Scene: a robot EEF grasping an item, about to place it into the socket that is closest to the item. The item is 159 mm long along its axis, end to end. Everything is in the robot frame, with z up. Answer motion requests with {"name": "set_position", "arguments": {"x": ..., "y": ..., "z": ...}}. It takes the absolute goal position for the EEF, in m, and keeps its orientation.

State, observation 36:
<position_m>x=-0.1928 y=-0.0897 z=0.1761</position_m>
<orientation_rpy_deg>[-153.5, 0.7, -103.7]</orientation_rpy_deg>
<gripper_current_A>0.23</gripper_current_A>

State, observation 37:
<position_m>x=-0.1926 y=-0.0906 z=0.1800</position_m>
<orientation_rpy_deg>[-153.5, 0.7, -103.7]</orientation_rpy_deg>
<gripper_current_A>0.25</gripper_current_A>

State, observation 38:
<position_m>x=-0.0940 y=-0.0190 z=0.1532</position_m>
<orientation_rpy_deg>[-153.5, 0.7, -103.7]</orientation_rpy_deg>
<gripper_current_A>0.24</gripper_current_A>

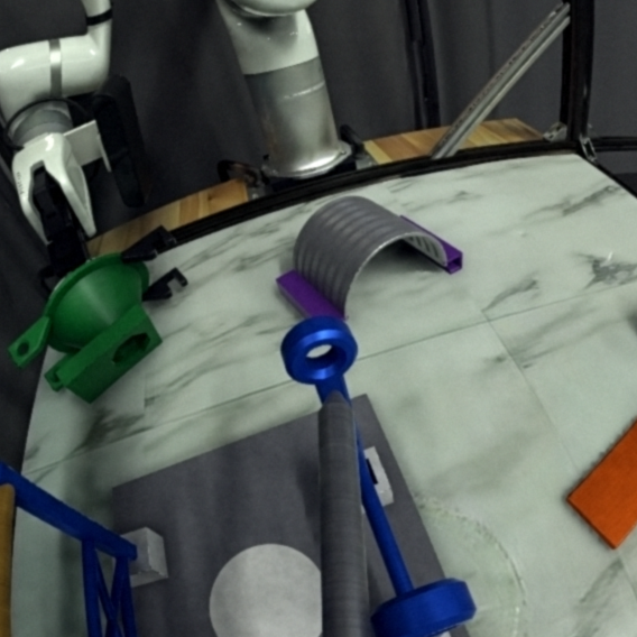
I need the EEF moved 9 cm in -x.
{"name": "set_position", "arguments": {"x": -0.1840, "y": -0.0190, "z": 0.1532}}
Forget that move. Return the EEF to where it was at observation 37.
{"name": "set_position", "arguments": {"x": -0.1926, "y": -0.0906, "z": 0.1800}}
